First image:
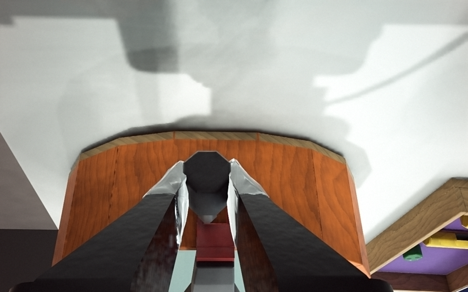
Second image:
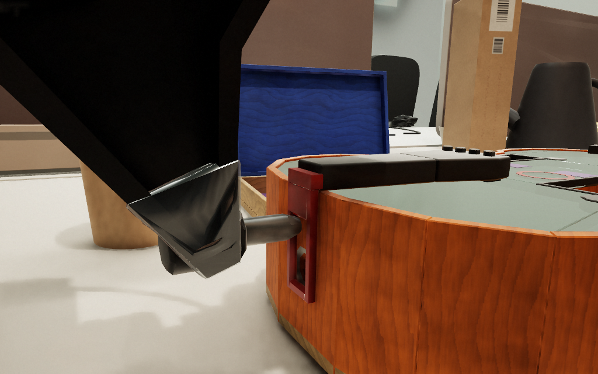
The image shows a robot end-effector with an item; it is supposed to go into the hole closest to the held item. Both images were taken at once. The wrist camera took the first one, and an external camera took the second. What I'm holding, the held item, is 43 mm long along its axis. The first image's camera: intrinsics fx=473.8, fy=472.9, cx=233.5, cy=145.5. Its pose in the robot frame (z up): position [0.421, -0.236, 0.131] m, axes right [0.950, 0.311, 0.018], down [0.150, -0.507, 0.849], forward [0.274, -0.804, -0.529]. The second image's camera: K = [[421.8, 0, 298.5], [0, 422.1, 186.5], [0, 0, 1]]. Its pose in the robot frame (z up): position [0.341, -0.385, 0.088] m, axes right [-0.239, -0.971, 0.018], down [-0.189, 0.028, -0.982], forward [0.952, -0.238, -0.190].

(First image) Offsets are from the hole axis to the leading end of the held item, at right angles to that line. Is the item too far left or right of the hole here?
left
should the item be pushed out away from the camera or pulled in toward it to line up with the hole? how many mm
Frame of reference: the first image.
pushed out away from the camera, 10.6 mm
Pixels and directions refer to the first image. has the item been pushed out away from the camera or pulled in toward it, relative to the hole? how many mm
pulled in toward the camera, 10.6 mm
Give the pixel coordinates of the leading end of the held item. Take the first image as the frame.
(207, 217)
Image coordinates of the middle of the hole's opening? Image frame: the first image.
(215, 197)
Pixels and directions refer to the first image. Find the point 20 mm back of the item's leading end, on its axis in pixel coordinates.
(207, 197)
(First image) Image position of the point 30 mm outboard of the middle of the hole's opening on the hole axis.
(217, 163)
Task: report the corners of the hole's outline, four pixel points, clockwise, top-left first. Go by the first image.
(204, 173), (227, 173), (227, 223), (203, 223)
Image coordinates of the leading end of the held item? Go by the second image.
(298, 225)
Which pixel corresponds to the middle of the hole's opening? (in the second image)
(297, 251)
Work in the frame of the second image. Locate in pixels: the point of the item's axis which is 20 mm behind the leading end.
(240, 232)
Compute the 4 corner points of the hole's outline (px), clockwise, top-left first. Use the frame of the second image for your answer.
(290, 213), (305, 220), (304, 290), (290, 279)
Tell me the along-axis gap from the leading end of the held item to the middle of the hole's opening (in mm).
1.8
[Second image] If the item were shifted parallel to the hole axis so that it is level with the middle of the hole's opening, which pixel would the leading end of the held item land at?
(303, 224)
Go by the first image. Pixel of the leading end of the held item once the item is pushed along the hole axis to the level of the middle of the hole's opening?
(207, 219)
